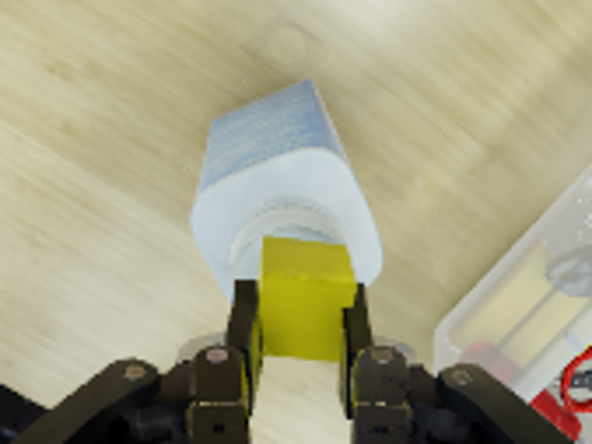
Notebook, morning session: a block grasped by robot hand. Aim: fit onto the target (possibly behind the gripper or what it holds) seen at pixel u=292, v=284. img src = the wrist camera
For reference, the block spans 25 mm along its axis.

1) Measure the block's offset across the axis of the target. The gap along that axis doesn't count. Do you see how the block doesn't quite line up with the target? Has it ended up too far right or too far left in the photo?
It's ended up too far right.
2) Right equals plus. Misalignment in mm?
2.0 mm
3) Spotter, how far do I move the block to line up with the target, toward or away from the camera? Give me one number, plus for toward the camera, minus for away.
-3.7 mm
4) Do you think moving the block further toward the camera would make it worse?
Yes
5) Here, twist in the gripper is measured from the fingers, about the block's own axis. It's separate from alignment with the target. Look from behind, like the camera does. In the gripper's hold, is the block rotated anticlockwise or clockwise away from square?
It's rotated clockwise by 8 degrees.
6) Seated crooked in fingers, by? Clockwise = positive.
+8°
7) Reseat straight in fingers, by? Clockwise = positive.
-8°
